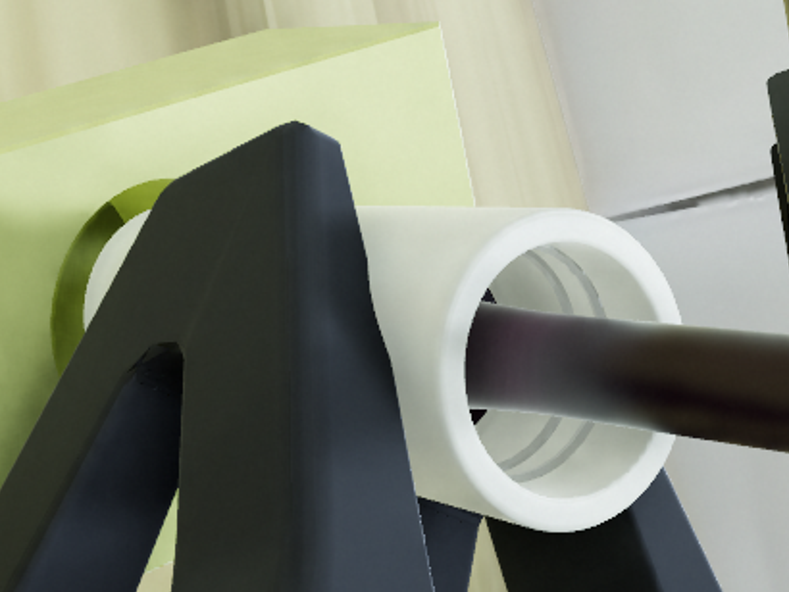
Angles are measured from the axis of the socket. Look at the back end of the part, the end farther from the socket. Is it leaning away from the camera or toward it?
Toward it
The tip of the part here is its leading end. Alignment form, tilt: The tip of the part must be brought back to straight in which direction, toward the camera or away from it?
The tip must be brought back 5° toward the camera.
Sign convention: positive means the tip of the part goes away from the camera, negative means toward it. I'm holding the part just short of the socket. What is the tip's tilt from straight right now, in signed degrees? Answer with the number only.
5
